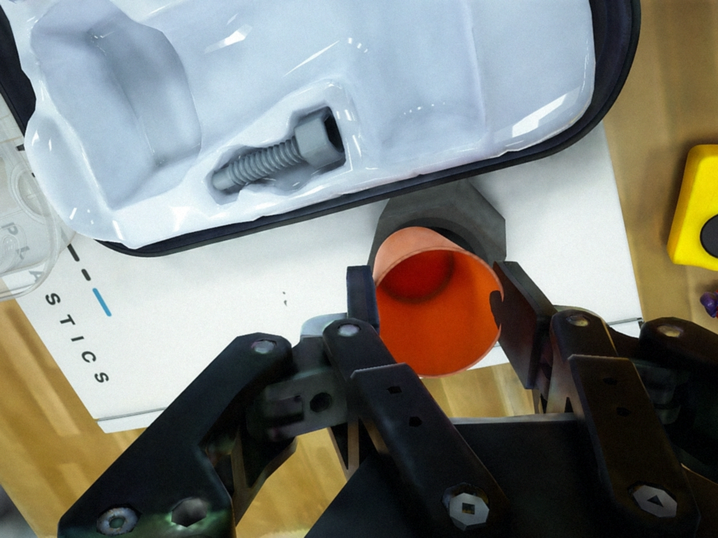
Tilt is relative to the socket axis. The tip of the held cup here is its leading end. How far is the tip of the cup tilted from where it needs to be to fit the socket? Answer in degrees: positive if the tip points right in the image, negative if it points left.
-12.8°
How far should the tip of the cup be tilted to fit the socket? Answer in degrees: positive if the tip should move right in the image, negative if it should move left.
+12.8°
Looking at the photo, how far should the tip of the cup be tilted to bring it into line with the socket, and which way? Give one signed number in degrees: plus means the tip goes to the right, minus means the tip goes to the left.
12.8°
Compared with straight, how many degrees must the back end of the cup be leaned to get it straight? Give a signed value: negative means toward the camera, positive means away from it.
+12.1°
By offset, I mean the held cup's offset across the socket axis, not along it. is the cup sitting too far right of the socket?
no
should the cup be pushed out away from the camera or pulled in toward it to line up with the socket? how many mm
pushed out away from the camera, 4 mm
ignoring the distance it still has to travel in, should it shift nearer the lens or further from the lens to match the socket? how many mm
further from the lens, 4 mm
